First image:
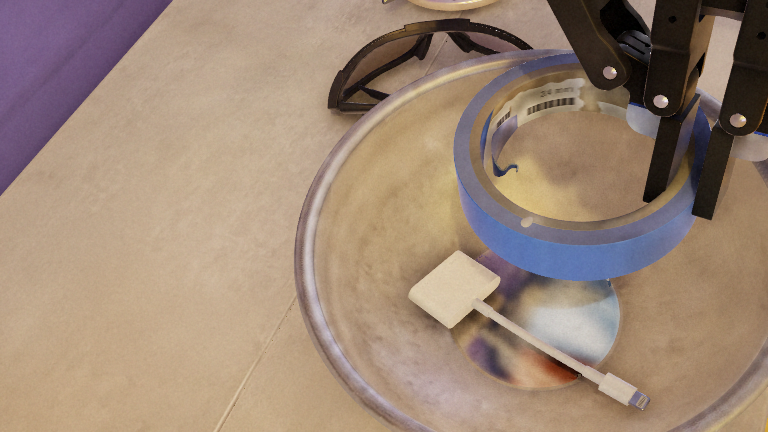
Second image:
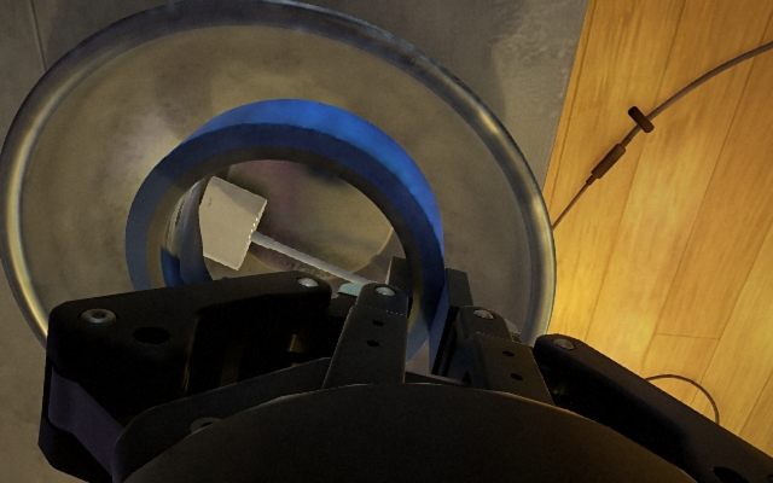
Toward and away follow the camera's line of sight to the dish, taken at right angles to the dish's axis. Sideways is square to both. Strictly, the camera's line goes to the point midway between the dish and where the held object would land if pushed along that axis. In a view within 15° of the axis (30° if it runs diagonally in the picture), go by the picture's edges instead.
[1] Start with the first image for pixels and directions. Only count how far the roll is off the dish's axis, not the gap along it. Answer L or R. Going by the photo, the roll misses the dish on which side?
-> R

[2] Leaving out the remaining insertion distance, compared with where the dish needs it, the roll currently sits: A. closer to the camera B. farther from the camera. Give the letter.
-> B

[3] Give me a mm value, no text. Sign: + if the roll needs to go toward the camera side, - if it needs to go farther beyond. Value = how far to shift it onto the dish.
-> 21.0
